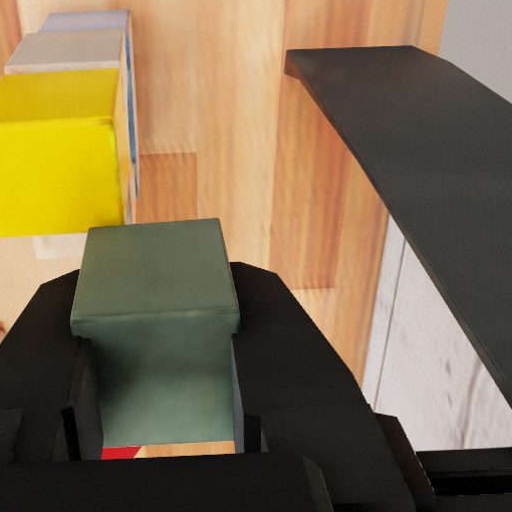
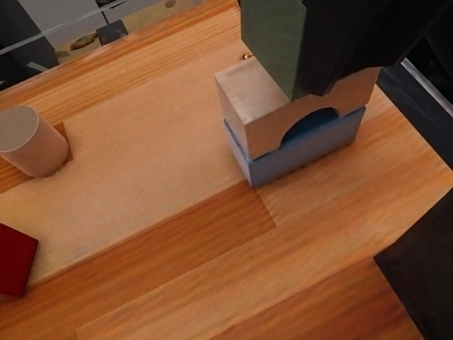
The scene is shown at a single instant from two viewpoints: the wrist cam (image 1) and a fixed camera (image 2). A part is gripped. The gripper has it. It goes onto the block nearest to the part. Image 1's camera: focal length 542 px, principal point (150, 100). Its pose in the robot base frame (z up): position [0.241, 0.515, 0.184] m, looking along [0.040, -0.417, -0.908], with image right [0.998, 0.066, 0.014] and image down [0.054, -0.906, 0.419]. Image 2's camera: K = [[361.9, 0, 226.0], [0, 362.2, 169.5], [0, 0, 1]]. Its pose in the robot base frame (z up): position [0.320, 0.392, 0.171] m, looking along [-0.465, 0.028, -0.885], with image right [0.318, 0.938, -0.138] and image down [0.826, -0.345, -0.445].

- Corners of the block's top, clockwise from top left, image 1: (19, 169), (128, 164), (135, 257), (35, 261)
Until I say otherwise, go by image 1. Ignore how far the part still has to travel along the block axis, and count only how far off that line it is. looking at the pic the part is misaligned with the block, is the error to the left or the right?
to the right
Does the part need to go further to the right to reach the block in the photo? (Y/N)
N
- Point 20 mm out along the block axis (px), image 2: (260, 42)
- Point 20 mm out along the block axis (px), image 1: (71, 264)
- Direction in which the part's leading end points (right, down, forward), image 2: [0.05, 0.49, 0.87]
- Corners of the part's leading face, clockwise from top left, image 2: (240, 40), (323, 6), (382, 62), (290, 103)
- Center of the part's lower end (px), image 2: (308, 50)
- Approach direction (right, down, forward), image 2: [0.14, 0.45, 0.88]
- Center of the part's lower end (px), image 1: (159, 279)
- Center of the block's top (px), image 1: (80, 215)
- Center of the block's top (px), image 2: (263, 81)
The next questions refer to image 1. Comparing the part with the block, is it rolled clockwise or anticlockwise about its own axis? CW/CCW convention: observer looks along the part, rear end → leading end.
Anticlockwise
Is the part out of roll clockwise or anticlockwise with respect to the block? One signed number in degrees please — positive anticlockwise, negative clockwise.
2
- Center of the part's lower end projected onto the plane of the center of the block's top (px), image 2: (303, 114)
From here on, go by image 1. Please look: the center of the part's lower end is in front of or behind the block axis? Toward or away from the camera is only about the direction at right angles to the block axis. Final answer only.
In front
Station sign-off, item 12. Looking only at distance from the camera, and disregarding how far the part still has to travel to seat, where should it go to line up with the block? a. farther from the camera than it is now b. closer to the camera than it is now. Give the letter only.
a
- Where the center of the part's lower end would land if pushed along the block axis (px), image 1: (156, 196)
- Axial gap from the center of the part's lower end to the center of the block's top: 31.9 mm
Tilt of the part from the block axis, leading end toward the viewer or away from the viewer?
Away
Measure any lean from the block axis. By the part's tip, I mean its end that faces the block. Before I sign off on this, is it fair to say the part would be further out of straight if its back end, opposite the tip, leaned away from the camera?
No
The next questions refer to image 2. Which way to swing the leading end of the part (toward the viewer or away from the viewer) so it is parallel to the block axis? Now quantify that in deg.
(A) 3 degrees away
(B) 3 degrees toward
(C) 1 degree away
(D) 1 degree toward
A
